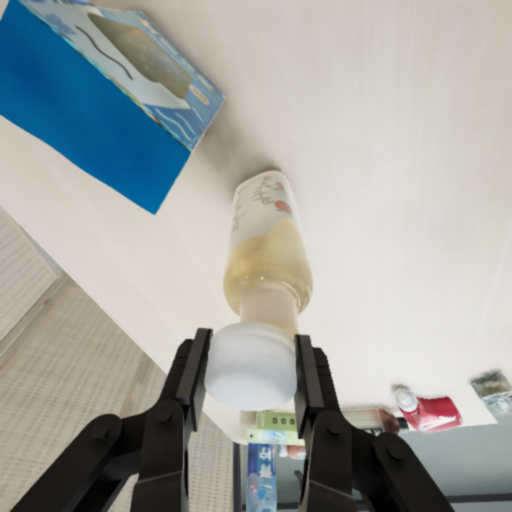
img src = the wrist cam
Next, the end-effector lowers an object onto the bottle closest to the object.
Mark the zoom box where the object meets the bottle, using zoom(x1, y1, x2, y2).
zoom(180, 270, 360, 450)
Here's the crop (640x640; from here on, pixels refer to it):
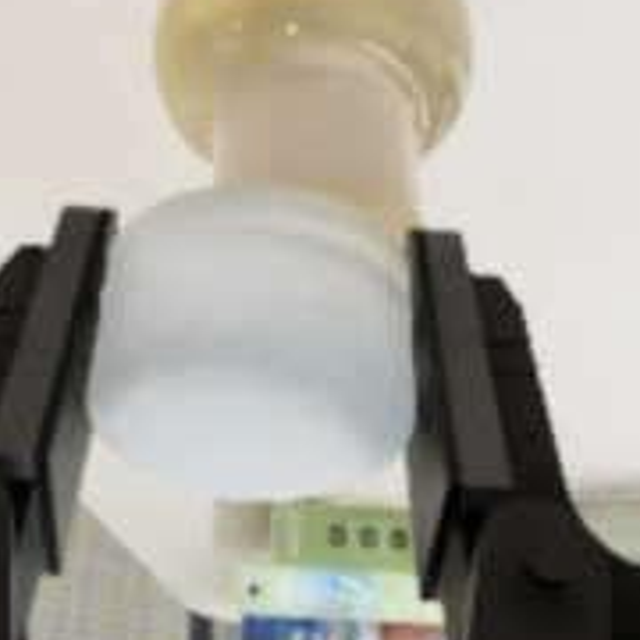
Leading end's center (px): (257, 278)
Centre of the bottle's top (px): (316, 248)
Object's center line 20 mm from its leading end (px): (249, 428)
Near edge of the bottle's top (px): (318, 176)
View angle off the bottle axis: 55°
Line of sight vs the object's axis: 57°
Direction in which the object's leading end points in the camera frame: [0.03, -0.62, 0.78]
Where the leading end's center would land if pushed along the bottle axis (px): (260, 180)
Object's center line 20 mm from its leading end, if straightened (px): (252, 427)
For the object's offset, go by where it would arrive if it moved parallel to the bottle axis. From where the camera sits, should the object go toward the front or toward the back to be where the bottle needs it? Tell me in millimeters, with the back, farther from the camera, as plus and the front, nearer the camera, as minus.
+16.7 mm
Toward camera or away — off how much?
16.7 mm toward the camera.
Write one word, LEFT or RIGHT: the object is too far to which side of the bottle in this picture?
LEFT
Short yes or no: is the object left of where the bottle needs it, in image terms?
Yes
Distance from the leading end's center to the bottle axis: 18.7 mm
